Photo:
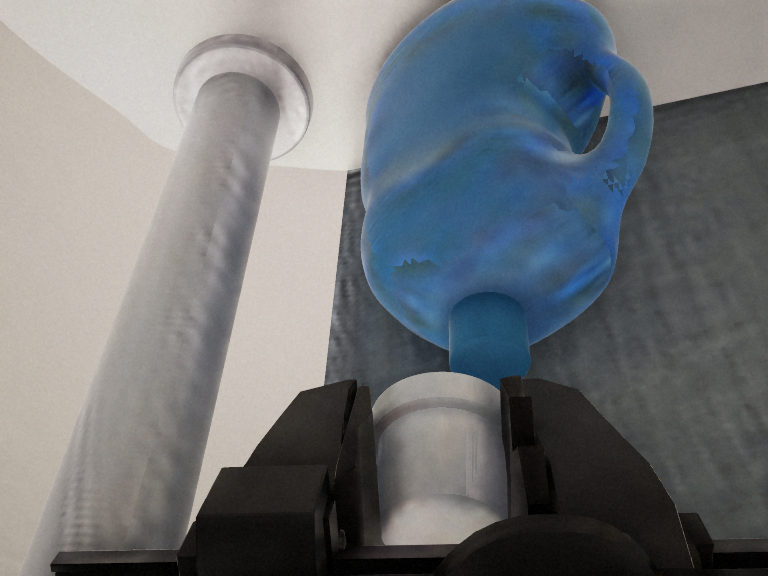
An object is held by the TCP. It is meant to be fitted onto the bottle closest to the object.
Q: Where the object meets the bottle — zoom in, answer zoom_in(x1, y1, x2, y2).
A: zoom_in(260, 166, 670, 576)
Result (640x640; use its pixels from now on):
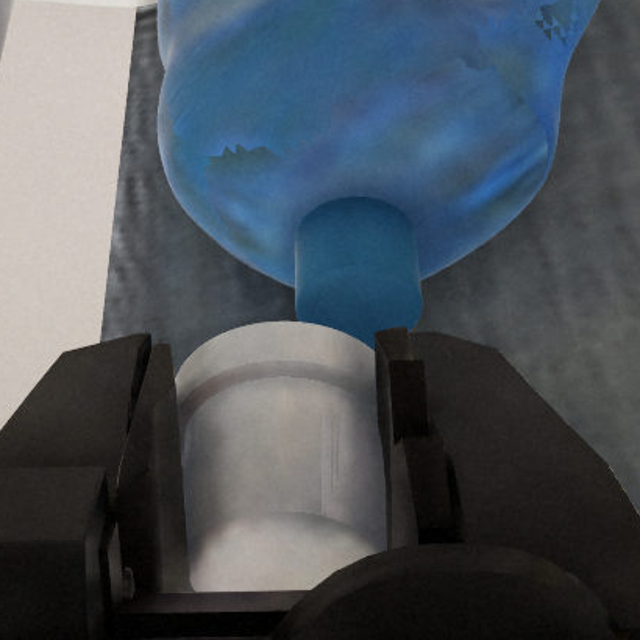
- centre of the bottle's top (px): [358, 311]
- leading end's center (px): [284, 398]
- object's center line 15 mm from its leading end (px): [285, 507]
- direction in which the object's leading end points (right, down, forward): [0.05, -0.63, 0.77]
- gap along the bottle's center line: 15 mm
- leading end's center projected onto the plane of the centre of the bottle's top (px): [284, 296]
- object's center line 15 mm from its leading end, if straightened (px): [284, 512]
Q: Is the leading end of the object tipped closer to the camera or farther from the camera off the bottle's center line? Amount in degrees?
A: 4° farther
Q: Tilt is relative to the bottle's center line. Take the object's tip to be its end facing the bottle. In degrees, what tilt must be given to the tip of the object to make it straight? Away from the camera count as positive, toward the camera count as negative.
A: -4°
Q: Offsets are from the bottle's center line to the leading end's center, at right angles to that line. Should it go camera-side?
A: No.
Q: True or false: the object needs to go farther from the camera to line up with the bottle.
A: True
